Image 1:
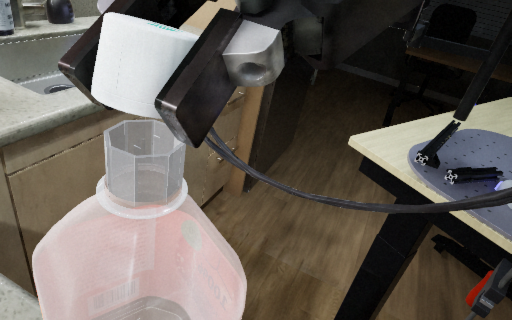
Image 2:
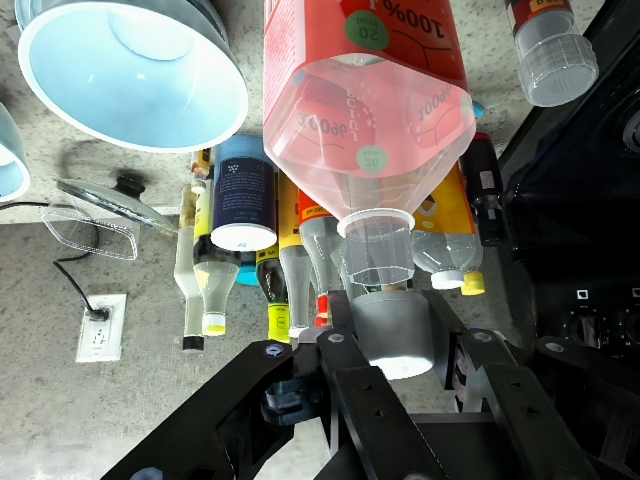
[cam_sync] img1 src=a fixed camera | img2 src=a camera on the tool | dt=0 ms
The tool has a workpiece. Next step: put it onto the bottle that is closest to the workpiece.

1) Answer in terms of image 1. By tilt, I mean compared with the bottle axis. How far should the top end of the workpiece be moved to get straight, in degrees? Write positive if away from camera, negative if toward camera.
-9°

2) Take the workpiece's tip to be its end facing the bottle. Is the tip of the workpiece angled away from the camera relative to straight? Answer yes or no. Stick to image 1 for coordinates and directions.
no

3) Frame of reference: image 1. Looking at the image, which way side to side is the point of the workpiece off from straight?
Left
